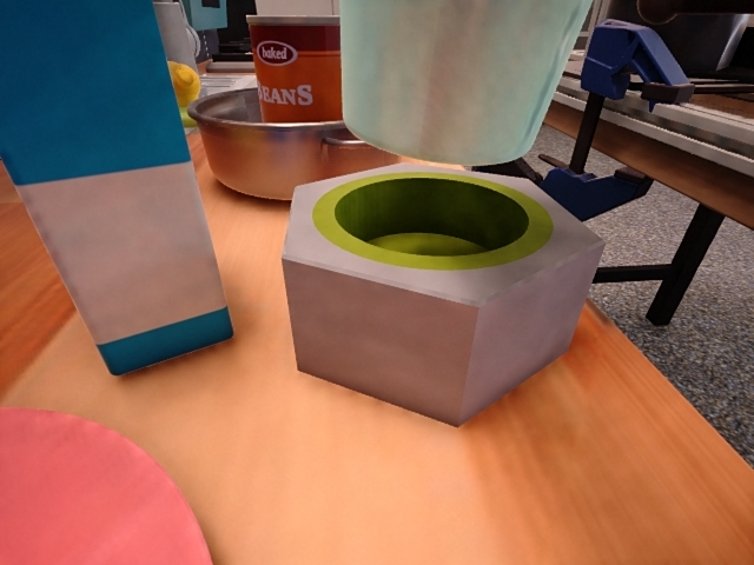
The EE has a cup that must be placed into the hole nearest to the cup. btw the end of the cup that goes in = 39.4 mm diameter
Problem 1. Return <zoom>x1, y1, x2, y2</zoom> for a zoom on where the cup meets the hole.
<zoom>260, 0, 630, 370</zoom>
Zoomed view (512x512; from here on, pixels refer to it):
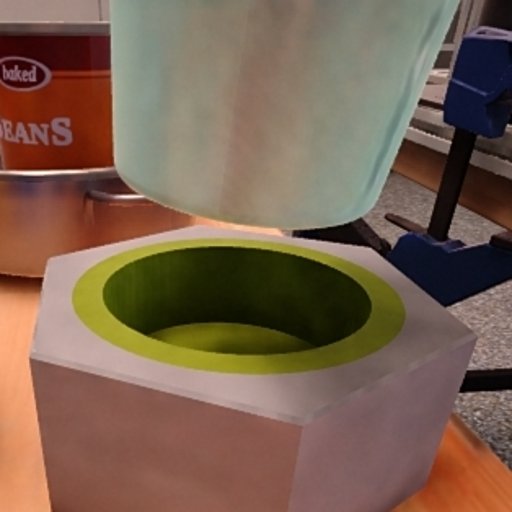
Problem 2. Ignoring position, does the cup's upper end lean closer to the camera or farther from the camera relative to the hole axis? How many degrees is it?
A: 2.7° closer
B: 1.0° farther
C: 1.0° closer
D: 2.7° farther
A
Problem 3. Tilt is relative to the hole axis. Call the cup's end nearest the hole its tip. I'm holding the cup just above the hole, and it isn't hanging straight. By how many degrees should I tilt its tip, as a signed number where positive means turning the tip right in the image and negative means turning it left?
6.0°
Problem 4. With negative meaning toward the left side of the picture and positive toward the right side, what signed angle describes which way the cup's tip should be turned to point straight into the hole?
+6.0°
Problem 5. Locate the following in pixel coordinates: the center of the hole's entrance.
x=234, y=289
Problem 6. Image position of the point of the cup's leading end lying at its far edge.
x=245, y=154
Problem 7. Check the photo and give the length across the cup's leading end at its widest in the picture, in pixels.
260
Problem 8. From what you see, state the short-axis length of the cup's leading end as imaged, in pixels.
76
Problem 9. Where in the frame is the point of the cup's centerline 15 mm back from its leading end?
x=263, y=67
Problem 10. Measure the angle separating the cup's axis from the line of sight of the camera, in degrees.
74.4
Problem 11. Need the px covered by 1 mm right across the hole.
6.3
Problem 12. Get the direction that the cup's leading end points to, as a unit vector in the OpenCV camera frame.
[-0.10, 0.80, 0.60]
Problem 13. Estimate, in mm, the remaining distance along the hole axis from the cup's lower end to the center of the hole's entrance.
15.8 mm
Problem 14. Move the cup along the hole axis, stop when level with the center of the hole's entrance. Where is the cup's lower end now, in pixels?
x=233, y=288
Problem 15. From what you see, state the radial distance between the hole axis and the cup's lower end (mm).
0.8
